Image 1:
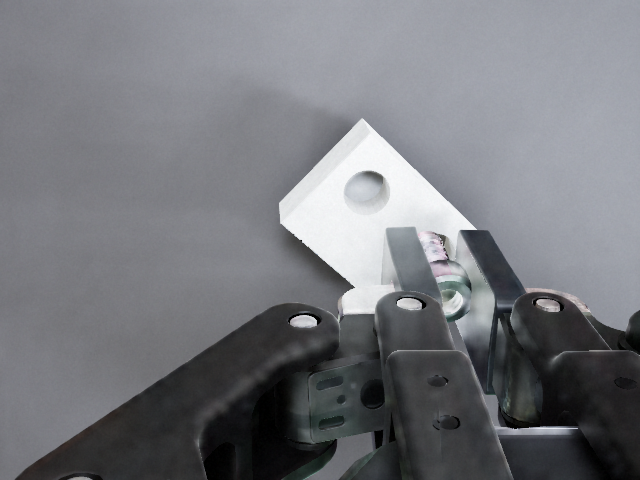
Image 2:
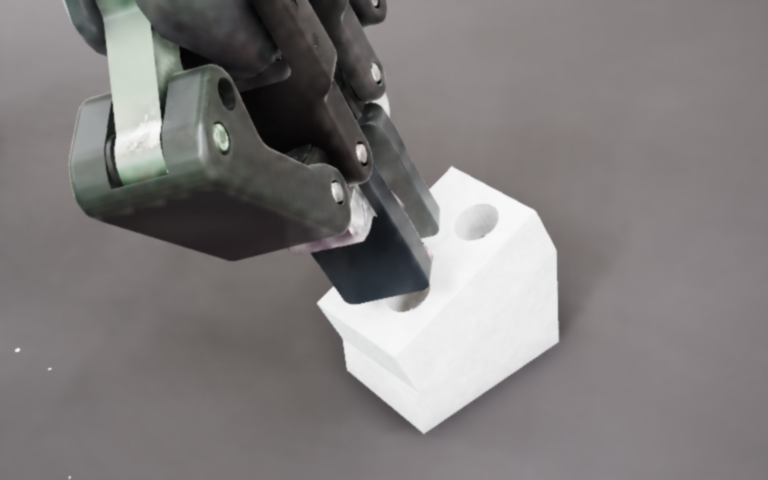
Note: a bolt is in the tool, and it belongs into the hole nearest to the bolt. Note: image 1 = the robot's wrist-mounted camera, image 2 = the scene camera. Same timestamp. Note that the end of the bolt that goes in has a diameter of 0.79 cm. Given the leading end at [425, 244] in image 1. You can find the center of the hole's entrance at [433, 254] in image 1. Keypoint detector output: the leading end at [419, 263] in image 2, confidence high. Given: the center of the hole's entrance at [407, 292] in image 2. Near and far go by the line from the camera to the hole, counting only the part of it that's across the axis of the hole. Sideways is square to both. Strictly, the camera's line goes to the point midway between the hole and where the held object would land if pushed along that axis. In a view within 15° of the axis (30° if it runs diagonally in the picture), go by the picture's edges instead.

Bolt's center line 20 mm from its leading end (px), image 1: [443, 292]
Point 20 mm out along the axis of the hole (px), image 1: [453, 289]
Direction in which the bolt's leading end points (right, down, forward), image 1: [-0.06, -0.52, 0.85]
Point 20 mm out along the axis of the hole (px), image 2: [373, 240]
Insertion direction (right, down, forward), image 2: [0.40, 0.62, 0.68]
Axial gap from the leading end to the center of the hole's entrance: 5 mm
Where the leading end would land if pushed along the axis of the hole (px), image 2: [427, 276]
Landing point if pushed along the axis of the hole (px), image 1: [421, 236]

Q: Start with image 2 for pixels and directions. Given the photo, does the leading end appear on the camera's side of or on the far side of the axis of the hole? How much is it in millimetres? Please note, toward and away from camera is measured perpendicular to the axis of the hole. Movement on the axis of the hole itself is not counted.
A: Far side, 1 mm

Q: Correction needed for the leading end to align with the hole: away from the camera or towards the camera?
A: Towards

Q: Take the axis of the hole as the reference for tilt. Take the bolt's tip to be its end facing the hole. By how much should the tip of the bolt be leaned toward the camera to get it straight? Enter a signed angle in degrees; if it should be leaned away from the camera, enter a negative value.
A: -5°

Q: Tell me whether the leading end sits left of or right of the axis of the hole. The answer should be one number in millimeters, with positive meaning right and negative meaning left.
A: 6

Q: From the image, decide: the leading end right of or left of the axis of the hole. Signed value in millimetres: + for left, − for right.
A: -6

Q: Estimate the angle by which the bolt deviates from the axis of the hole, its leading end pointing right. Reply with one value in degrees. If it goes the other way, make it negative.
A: 8

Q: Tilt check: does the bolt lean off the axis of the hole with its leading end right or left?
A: Right

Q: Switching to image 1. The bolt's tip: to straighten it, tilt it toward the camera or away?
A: Away, by 7°.

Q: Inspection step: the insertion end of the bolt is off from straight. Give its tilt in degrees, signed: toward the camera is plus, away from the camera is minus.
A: 7°
